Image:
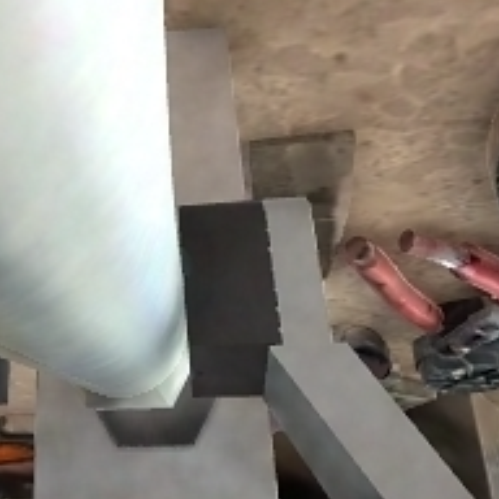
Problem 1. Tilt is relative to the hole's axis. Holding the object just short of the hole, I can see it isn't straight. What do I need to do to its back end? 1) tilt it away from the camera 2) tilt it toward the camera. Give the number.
1
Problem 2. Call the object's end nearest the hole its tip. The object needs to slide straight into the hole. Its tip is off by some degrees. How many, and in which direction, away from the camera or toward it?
13 degrees, away from the camera.
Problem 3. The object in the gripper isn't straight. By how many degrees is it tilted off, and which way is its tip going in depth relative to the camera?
13°, tip away from the camera
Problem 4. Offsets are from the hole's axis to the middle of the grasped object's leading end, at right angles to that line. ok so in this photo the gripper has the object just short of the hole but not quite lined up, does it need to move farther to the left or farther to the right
farther to the right
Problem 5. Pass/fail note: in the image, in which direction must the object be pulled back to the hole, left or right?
Right
